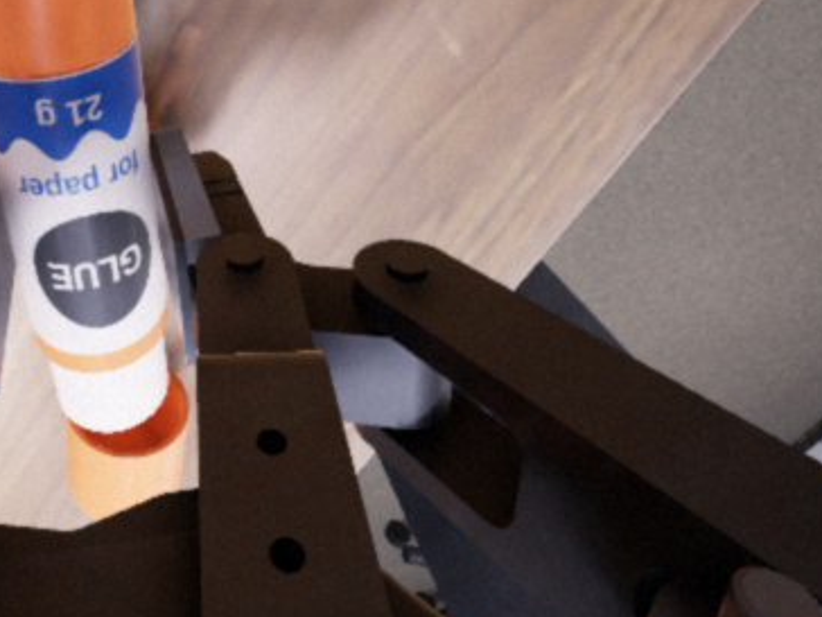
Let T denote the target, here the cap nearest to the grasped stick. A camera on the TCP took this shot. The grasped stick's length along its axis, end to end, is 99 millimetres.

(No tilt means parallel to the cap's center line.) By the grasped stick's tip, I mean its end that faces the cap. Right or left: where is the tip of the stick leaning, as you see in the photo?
right

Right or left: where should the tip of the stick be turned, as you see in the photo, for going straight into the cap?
left

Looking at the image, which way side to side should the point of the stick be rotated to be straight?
Left

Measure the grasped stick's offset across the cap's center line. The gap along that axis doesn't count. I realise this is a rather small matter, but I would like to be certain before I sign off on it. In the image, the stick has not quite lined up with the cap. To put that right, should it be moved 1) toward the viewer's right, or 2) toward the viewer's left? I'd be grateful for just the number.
1

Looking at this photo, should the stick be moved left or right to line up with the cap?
It should be moved right.

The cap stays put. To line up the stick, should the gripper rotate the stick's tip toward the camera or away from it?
Rotate the tip 3° toward the camera.
